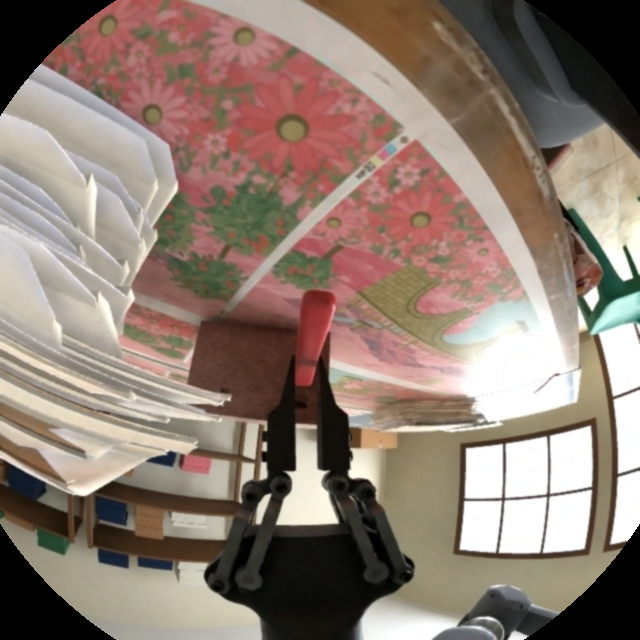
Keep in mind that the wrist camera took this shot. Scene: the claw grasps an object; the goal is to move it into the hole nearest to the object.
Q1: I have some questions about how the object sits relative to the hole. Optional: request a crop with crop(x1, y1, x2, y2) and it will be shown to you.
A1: crop(240, 330, 340, 430)
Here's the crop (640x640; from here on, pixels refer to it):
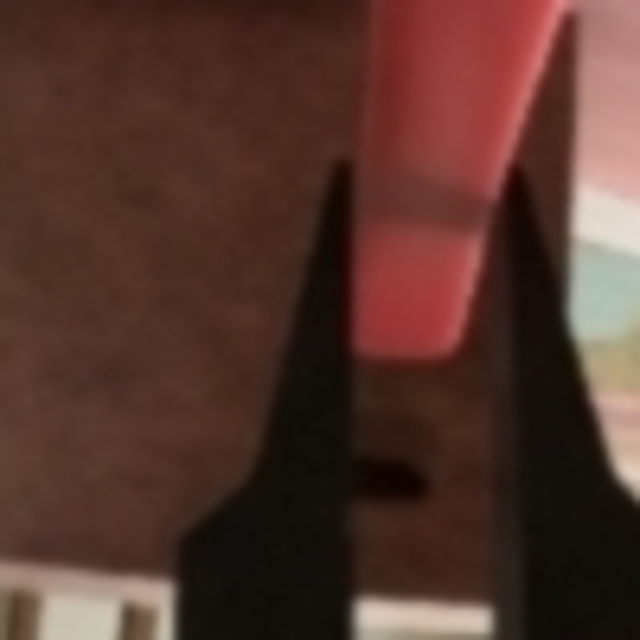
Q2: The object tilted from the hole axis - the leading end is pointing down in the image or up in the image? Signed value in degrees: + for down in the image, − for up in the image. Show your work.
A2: Leading end at [392, 345]
50 mm back along its center line: [417, 228]
If it were straight, that would be at [409, 225]
The difference has a component of 3.4 px down in the image
At about 10.6 px/mm, that's 3.4 / 10.6 = 0.3 mm
Its back end leans asin(0.3 / 50) = 0° that way
So: 0
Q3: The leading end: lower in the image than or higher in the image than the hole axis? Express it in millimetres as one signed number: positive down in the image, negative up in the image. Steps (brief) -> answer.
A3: Leading end at [392, 345], hole at [365, 454]
Gap along the axis ≈ 10.4 mm
Pushed straight in, it lands at [389, 363]
Its miss has a component of 91.7 px up in the image
Scale that way ≈ 7.89 px/mm
Offset = 91.7 / 7.89 = 11.6 mm
So: -11.6
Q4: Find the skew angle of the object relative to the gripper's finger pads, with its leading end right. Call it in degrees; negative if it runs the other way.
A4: 1
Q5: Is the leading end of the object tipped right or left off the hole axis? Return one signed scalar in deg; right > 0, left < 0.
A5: -1
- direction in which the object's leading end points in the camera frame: [-0.11, 0.44, 0.89]
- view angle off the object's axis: 12 deg
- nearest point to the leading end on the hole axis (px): [367, 440]
